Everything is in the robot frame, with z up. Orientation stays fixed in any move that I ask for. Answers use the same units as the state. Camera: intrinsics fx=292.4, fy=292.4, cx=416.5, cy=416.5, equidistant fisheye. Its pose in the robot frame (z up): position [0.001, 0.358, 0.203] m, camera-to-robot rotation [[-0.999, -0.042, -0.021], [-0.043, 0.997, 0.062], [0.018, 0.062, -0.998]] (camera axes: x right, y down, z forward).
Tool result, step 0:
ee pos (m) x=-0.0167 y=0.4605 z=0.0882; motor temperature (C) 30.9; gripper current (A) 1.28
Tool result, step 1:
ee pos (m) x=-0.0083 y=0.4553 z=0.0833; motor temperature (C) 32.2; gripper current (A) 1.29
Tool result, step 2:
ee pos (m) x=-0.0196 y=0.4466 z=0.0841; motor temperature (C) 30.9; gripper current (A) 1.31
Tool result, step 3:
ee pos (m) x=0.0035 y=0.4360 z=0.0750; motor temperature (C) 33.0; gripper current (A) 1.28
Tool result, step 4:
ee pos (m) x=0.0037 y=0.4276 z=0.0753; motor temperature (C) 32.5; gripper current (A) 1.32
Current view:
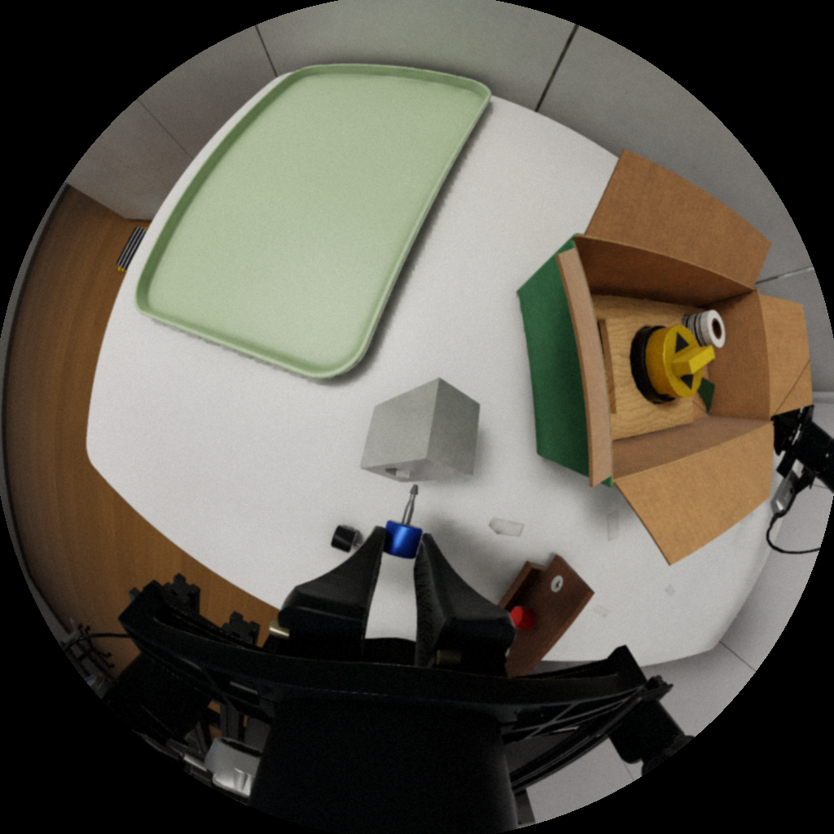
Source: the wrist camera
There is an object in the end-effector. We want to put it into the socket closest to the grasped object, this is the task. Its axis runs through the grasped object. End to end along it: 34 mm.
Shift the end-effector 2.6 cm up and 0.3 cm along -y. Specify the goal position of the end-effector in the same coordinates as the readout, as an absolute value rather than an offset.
x=0.0037 y=0.4246 z=0.1013
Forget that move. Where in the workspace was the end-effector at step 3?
x=0.0035 y=0.4360 z=0.0750
